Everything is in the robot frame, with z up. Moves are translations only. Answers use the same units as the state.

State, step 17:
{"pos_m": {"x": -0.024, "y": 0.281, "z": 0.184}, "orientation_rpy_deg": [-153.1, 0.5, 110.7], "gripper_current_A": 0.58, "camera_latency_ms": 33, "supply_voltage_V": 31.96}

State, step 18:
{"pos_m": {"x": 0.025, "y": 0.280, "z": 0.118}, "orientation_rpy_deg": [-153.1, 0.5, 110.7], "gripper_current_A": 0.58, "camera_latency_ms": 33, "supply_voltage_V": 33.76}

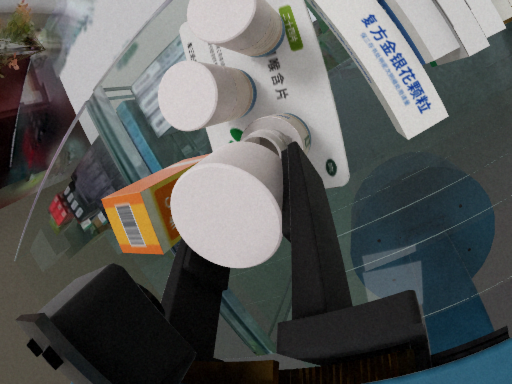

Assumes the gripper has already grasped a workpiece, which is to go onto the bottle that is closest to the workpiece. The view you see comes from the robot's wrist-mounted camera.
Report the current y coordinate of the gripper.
0.280 m
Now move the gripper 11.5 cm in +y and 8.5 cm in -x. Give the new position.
{"x": -0.060, "y": 0.395, "z": 0.118}
